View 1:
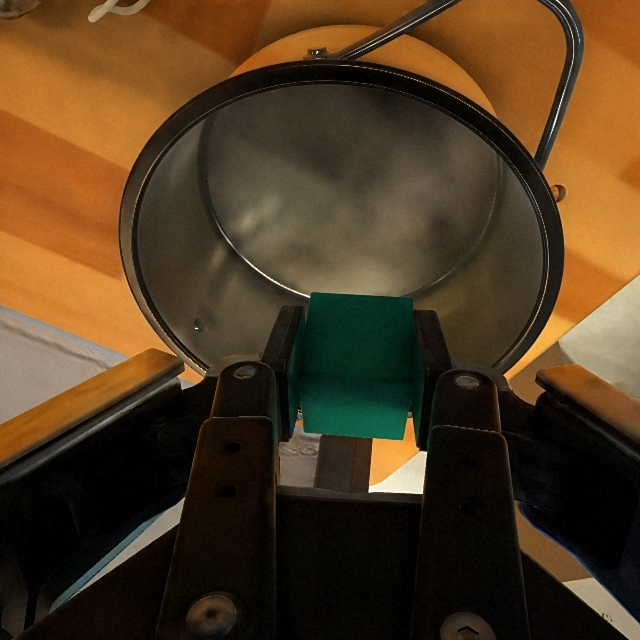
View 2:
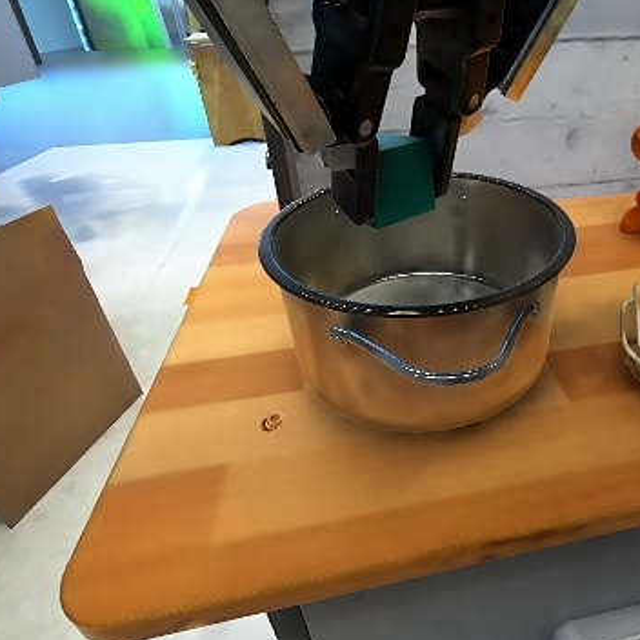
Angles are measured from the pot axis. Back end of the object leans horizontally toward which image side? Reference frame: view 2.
Left

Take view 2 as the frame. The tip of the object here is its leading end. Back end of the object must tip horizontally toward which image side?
Right

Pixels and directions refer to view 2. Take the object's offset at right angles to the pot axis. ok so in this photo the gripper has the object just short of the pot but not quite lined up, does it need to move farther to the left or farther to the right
farther to the right

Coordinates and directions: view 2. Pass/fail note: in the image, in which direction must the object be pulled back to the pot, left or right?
Right

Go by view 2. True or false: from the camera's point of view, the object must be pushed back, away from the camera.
False

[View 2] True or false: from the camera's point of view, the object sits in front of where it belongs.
False

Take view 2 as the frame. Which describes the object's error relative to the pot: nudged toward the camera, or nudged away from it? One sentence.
It's nudged away from the camera.

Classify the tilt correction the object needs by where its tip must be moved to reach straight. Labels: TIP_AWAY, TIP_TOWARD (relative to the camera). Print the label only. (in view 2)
TIP_AWAY

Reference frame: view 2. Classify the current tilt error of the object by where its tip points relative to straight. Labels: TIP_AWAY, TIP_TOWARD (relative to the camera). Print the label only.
TIP_TOWARD
